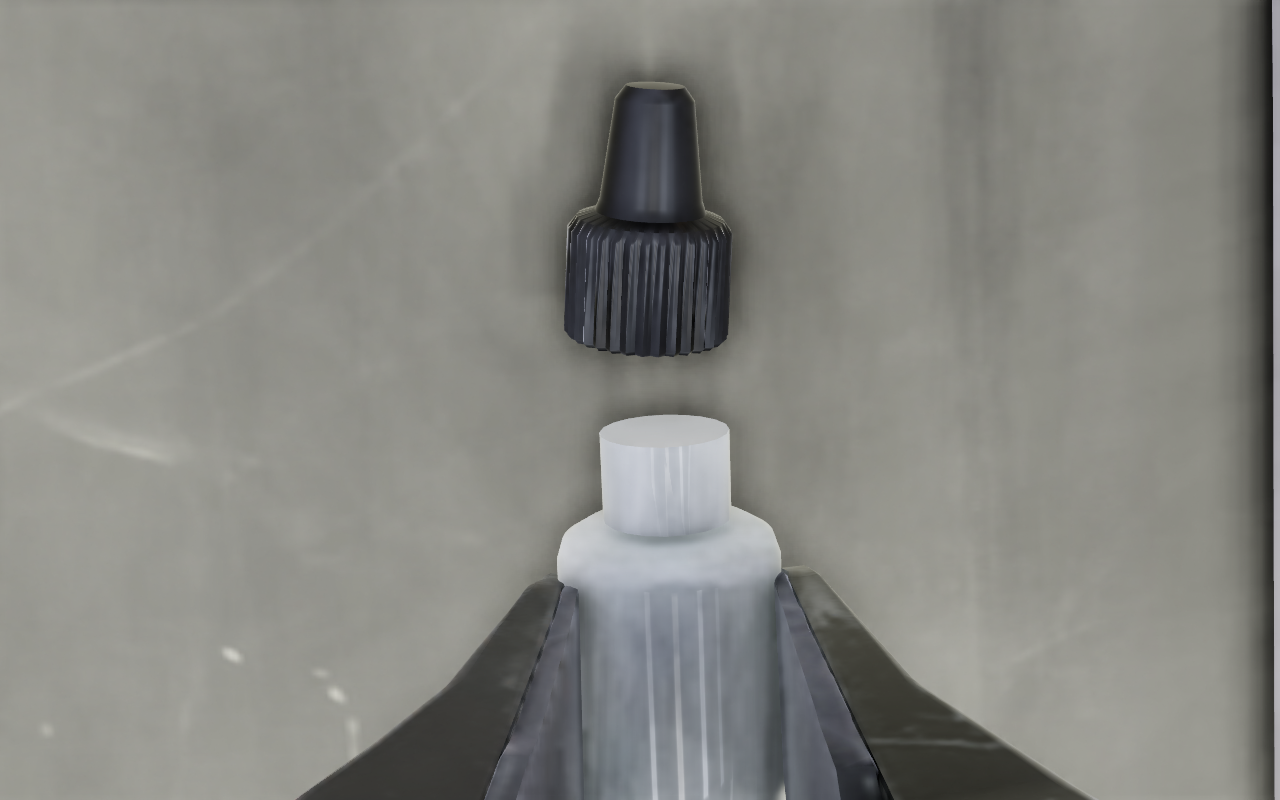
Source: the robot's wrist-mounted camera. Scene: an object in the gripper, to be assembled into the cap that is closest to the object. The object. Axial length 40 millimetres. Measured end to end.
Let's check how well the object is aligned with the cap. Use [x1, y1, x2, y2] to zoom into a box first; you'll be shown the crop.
[270, 20, 1050, 800]
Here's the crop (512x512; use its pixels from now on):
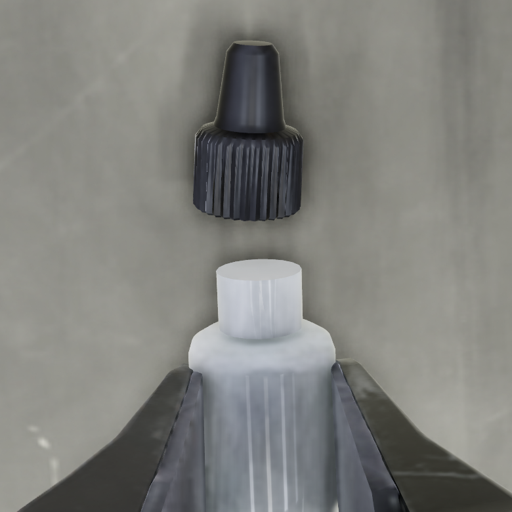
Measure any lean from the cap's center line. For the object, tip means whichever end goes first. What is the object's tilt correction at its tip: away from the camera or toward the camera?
The tip needs 5° toward the camera.
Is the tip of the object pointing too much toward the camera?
No
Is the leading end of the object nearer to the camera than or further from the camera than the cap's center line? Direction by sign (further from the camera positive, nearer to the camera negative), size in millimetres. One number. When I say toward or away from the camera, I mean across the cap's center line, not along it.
-9.7
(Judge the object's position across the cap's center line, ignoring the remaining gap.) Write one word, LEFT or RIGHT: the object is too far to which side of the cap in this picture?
RIGHT
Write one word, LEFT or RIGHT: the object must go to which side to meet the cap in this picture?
LEFT
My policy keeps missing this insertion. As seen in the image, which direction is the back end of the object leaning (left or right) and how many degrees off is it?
Right, 5 degrees
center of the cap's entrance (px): x=246, y=206
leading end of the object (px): x=258, y=269
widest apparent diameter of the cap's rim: 87 px
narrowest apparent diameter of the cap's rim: 25 px
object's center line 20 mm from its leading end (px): x=263, y=403
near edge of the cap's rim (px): x=245, y=219
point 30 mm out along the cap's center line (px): x=238, y=391
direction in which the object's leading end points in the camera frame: [-0.04, -0.97, -0.23]
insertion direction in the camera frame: [0.04, -0.95, -0.32]
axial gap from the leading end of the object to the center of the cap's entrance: 6.1 mm
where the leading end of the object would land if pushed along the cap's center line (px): x=260, y=227
